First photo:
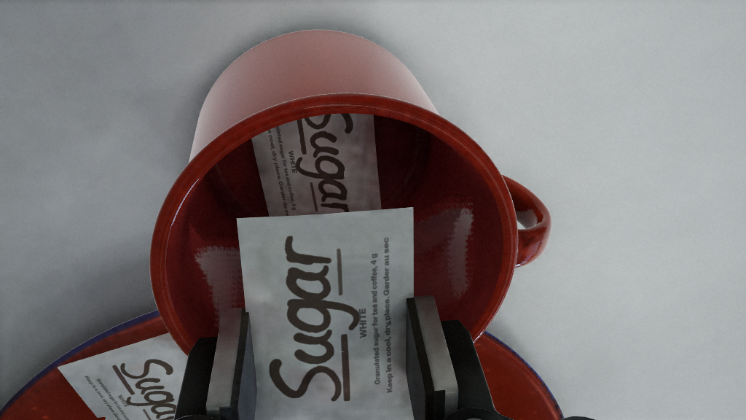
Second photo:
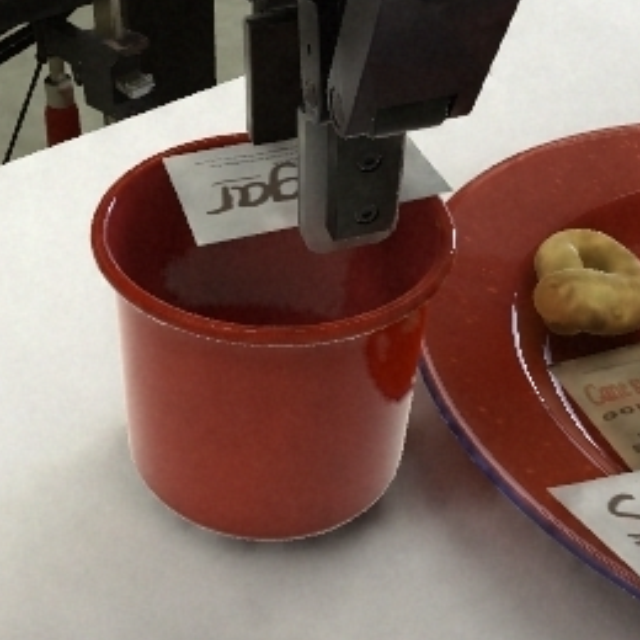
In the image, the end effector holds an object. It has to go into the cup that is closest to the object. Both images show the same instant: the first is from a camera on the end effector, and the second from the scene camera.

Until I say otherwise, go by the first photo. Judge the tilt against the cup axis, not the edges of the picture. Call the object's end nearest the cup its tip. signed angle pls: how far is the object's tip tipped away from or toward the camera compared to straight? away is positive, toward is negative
+3.8°
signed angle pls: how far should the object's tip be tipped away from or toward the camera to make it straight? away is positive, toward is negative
-3.8°
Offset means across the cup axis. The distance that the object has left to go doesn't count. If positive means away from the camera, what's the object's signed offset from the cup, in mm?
+3.2 mm
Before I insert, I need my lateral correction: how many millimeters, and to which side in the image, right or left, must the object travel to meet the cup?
3.6 mm, right
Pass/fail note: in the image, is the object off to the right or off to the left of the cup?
Off to the left
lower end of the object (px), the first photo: (334, 318)
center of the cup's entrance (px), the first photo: (341, 273)
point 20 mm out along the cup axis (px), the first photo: (351, 324)
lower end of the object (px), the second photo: (292, 180)
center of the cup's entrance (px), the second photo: (272, 219)
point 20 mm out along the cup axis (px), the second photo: (274, 149)
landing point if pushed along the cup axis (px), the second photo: (290, 223)
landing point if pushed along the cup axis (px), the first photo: (328, 287)
